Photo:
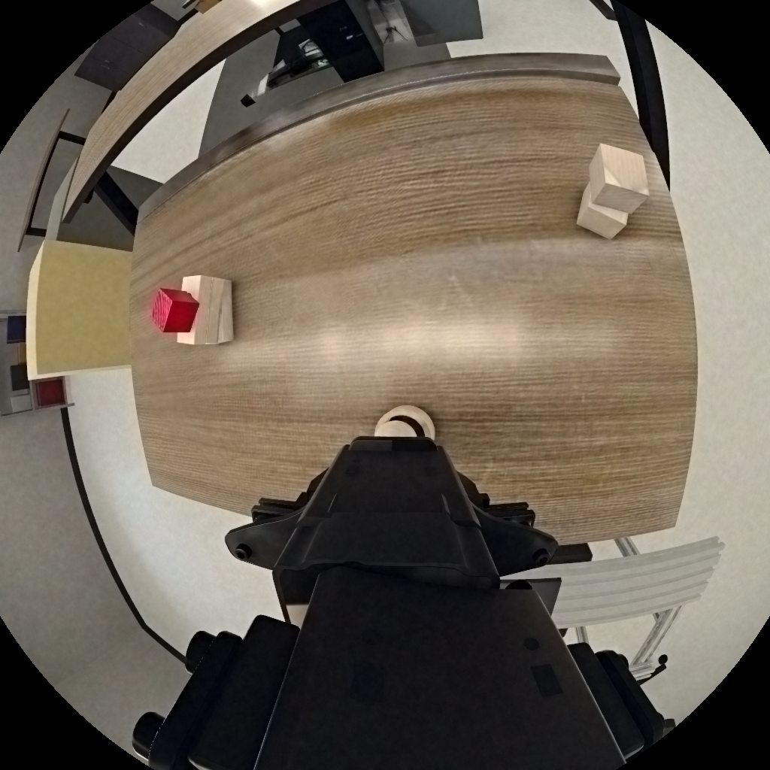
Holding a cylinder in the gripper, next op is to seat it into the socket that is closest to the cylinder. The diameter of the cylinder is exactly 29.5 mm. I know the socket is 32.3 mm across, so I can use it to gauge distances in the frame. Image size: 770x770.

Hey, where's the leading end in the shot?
[395, 441]
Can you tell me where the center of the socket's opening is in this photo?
[402, 438]
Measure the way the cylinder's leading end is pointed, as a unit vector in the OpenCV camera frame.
[0.04, -0.10, 0.99]
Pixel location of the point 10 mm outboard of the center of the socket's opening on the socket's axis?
[398, 442]
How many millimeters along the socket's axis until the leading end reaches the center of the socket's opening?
7.2 mm
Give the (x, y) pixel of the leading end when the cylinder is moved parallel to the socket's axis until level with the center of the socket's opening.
[398, 438]
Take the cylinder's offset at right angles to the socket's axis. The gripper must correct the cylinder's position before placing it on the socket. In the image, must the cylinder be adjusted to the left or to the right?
To the right
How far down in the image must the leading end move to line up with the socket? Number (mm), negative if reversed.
-0.6
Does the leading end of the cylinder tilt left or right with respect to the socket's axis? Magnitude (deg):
15.6° left
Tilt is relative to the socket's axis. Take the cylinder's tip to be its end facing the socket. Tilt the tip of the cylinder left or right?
Right
